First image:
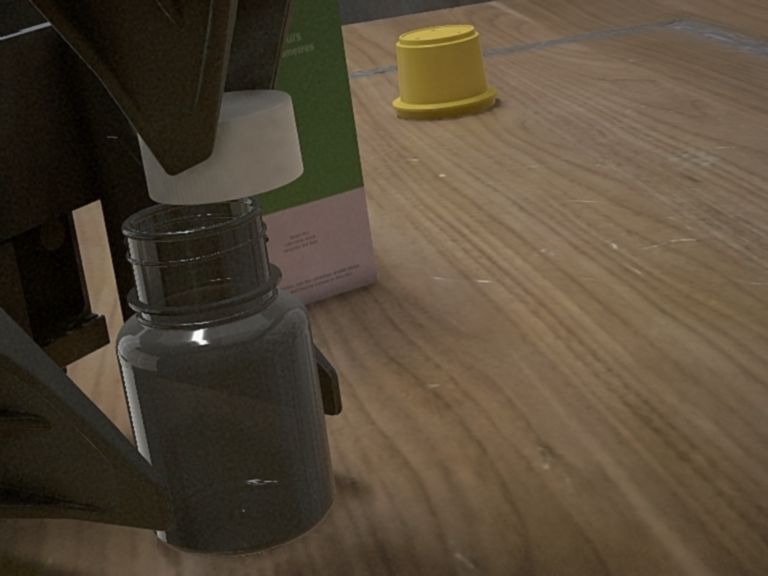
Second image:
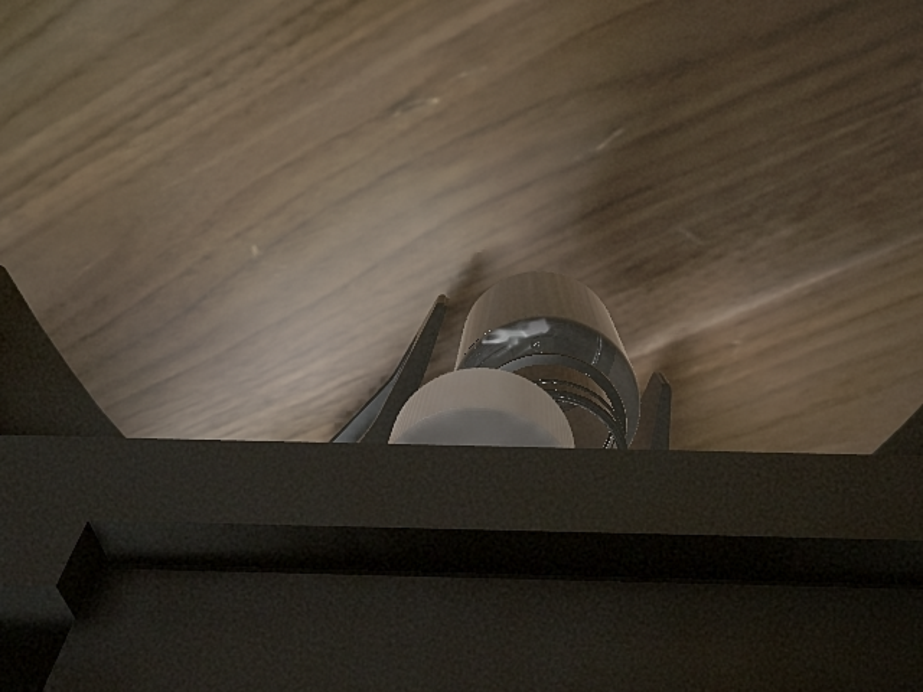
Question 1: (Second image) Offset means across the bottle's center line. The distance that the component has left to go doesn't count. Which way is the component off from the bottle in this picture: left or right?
left

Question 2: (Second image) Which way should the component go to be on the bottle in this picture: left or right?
right

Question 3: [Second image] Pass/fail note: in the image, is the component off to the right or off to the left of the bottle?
Off to the left

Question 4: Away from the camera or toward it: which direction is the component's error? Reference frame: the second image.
Toward the camera.

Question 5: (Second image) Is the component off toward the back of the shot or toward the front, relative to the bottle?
Toward the front
